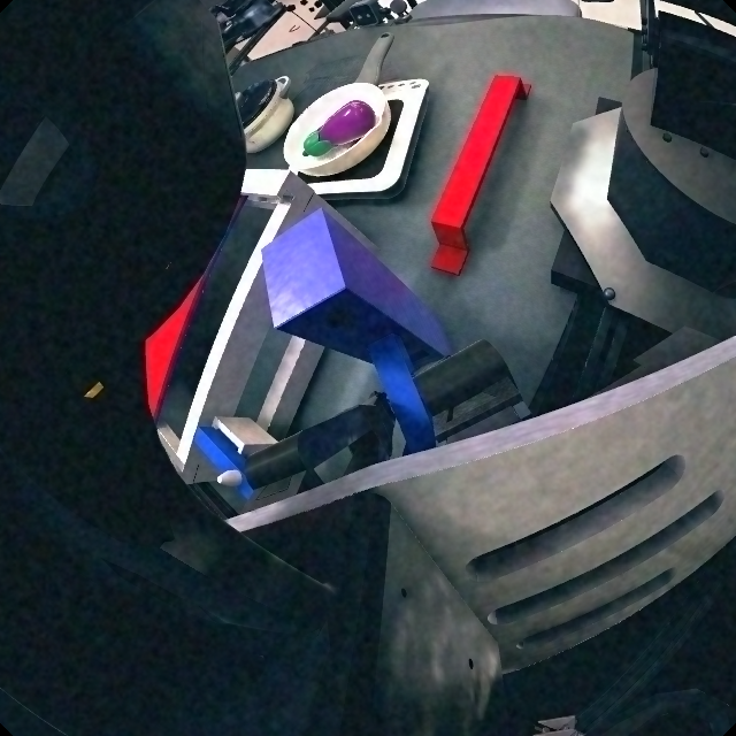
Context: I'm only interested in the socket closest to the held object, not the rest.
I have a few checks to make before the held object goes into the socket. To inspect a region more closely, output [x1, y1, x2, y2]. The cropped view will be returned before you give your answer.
[280, 250, 470, 440]
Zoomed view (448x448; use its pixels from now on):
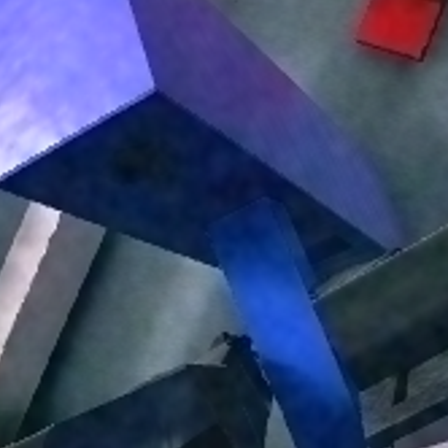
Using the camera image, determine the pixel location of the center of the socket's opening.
(246, 217)
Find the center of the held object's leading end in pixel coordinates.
(244, 213)
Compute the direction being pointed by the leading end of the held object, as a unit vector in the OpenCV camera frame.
[-0.38, -0.91, 0.16]
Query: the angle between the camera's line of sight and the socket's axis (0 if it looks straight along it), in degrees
69
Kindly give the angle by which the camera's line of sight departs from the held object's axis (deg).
78
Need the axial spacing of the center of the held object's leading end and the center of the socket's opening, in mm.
3.0
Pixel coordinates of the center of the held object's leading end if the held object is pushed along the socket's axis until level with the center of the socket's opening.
(240, 200)
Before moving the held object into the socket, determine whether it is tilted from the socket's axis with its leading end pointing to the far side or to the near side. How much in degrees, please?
9° to the near side
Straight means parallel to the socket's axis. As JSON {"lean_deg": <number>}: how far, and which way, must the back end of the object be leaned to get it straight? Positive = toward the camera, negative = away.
{"lean_deg": 9}
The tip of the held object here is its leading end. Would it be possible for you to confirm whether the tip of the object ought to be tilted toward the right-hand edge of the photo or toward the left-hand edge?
It ought to be tilted toward the right-hand edge.
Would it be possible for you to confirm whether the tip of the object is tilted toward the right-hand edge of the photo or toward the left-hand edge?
It is tilted toward the left-hand edge.
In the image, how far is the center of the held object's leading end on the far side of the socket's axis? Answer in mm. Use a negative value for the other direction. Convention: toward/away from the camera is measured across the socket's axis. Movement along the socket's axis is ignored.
-10.4
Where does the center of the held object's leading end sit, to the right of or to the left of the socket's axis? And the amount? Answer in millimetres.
0.2 mm left
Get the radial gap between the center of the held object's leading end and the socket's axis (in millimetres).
10.4
